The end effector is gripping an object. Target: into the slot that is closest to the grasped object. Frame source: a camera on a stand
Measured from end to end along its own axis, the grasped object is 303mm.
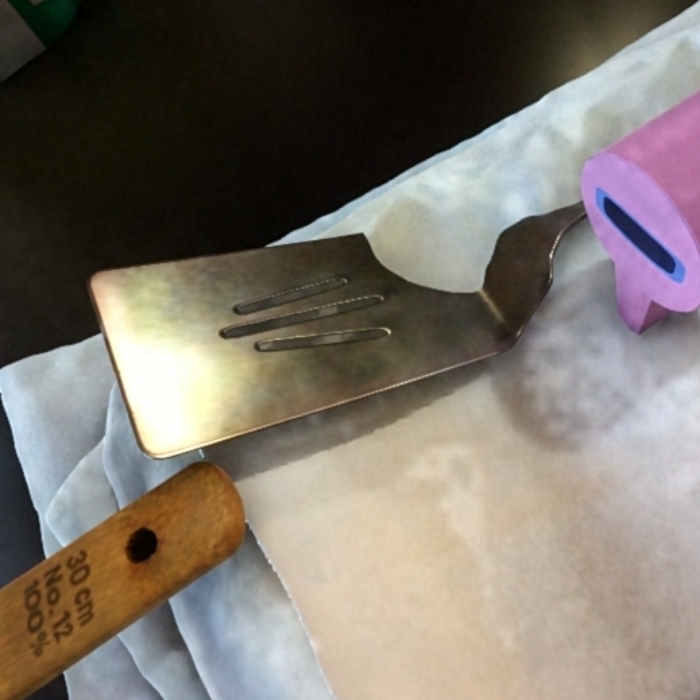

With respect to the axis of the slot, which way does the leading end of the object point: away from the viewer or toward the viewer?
toward
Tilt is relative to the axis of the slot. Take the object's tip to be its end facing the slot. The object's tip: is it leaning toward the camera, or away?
toward
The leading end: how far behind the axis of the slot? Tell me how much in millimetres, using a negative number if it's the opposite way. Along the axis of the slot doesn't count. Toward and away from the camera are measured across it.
10
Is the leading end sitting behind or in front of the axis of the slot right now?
behind
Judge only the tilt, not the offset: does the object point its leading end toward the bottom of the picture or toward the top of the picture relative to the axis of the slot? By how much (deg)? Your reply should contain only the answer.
up, 1°
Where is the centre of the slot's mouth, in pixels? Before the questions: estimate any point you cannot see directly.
(637, 235)
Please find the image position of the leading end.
(233, 493)
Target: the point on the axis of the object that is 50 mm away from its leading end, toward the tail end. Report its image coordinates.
(23, 633)
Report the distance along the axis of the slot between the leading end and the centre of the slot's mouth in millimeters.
103 mm
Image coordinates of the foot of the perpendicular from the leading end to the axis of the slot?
(221, 503)
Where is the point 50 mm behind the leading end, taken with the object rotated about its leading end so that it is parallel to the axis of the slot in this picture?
(17, 632)
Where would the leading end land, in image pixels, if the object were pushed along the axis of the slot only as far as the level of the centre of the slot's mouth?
(620, 245)
